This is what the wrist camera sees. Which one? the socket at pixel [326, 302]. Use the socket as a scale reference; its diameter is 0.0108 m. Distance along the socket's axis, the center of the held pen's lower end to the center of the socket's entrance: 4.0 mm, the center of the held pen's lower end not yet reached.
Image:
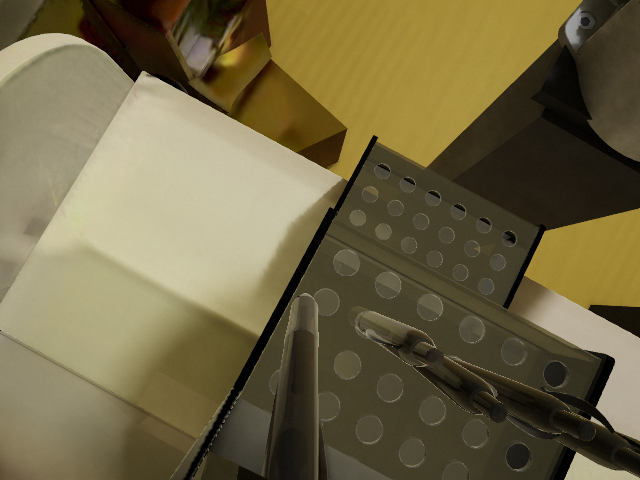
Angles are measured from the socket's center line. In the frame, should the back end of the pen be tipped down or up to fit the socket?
up

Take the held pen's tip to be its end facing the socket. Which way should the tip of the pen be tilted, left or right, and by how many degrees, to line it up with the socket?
Left, 2 degrees

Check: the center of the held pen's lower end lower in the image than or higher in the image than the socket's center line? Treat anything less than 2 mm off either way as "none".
Higher

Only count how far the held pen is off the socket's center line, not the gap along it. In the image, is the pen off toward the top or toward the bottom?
Top
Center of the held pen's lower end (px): [305, 296]
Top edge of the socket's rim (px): [326, 289]
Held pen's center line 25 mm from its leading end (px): [303, 315]
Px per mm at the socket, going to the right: 2.3
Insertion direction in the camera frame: [-0.04, 0.10, 0.99]
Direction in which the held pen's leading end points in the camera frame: [0.00, -0.17, 0.99]
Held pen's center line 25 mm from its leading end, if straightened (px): [306, 297]
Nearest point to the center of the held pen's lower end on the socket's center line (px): [326, 302]
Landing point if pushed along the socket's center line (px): [305, 296]
